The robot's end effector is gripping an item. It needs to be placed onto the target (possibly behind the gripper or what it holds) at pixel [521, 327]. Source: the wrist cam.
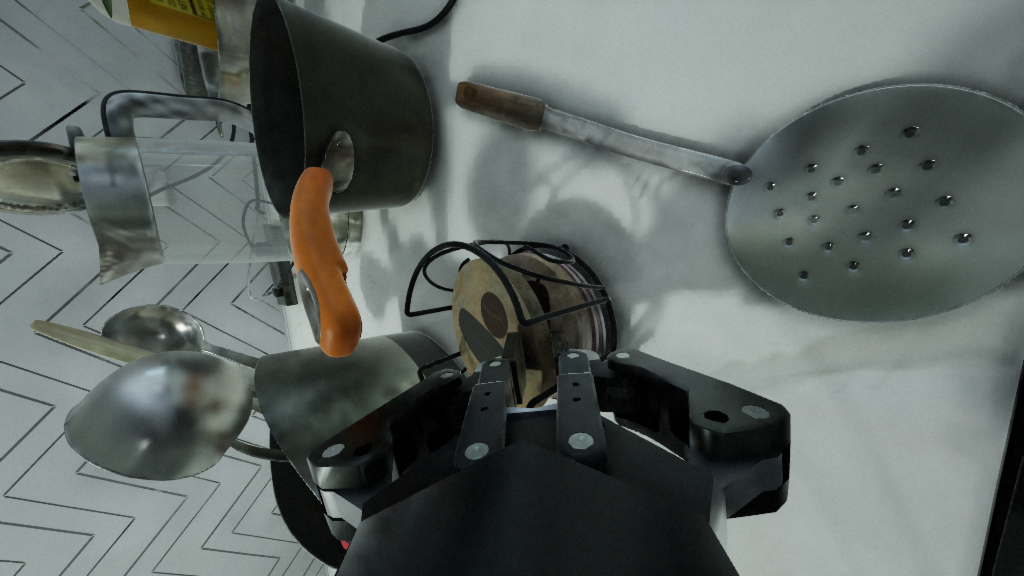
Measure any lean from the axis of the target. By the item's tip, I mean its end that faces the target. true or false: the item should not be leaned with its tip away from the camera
false
